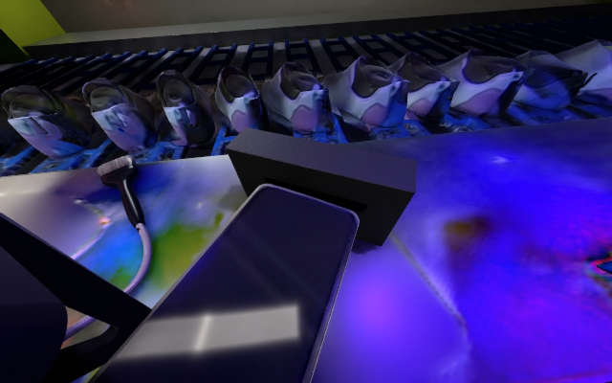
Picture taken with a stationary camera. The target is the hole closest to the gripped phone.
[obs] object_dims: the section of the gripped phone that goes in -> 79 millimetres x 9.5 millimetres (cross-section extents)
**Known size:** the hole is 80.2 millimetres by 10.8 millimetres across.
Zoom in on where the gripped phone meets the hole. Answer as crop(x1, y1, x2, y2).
crop(170, 83, 470, 383)
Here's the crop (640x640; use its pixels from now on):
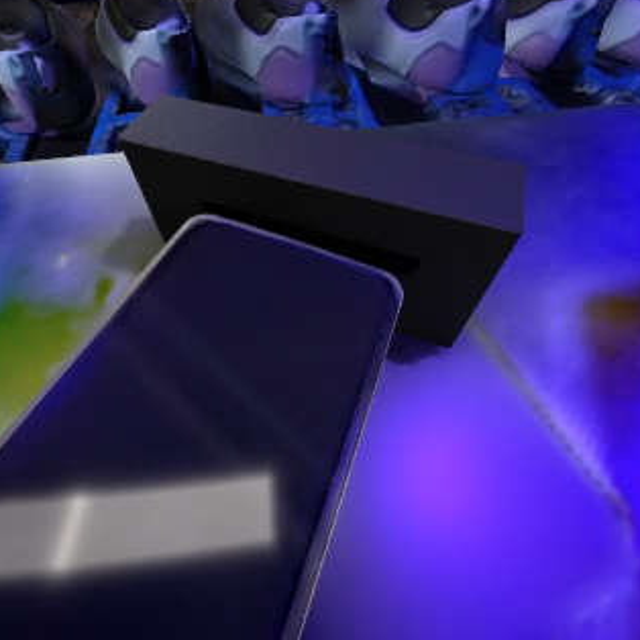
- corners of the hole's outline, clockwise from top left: [200, 199], [421, 258], [414, 277], [205, 219]
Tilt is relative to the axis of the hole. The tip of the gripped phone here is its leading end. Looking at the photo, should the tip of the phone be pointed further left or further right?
It should be pointed further left.
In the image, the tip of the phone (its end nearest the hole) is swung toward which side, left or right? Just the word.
right
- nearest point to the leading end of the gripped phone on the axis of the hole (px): [298, 246]
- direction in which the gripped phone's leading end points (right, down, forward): [0.41, -0.67, 0.62]
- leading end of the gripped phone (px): [294, 247]
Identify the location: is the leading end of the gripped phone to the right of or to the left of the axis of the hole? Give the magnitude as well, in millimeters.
left, 0.9 mm
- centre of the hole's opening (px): [302, 237]
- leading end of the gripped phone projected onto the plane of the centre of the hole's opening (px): [299, 238]
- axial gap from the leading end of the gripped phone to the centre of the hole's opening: 4.4 mm
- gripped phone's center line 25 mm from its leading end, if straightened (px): [266, 307]
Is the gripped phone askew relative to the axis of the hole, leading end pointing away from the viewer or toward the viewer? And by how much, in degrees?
away, 2 degrees
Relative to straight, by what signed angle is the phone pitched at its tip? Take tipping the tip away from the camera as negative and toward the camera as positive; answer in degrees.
-2°
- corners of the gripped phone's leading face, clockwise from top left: [207, 209], [396, 271], [391, 289], [211, 227]
